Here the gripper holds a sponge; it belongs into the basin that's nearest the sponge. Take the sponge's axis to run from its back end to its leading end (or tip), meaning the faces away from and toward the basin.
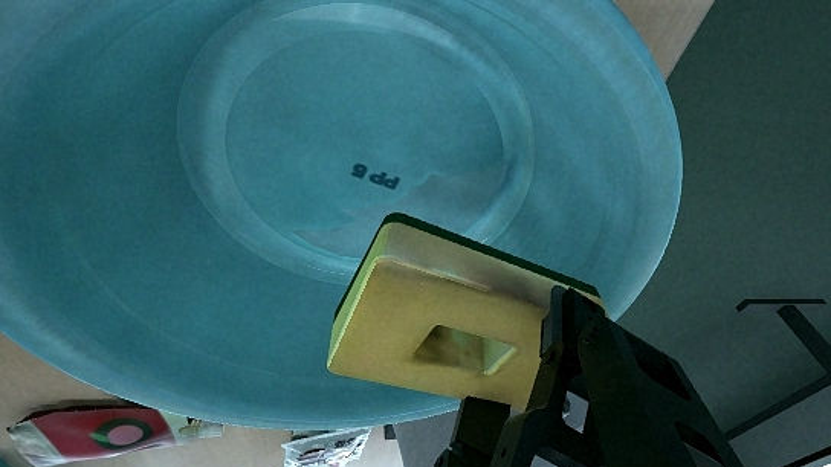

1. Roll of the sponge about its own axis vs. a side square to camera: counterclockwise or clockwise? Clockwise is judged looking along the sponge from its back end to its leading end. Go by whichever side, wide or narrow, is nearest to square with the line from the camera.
Clockwise

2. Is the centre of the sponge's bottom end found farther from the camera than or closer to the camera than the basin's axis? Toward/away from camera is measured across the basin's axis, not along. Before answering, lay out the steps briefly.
Leading end at (468, 302), basin at (386, 283)
Gap along the axis ≈ 8.5 mm
Pushed straight in, it lands at (465, 287)
Its miss has a component of 16.5 px farther from the camera
Scale that way ≈ 1.47 px/mm
Offset = 16.5 / 1.47 = 11.2 mm
Final answer: Farther

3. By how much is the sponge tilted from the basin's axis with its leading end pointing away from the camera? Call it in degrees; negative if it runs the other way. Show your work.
If it were straight, the sponge would be seen about 54° from end-on
It's seen about 48° from end-on
Its back end leans 54 - 48 = 6° closer to the camera, so its leading end points farther from the camera
Final answer: 6

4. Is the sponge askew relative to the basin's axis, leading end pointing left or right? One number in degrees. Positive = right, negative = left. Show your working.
Leading end at (468, 302)
20 mm back along its center line: (472, 339)
If it were straight, that would be at (477, 340)
The difference has a component of 5.7 px left
At about 2.47 px/mm, that's 5.7 / 2.47 = 2.3 mm
Its back end leans asin(2.3 / 20) = 7° that way, so its leading end points right
Final answer: 7
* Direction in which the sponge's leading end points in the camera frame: [-0.10, -0.69, 0.71]
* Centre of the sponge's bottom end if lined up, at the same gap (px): (387, 299)
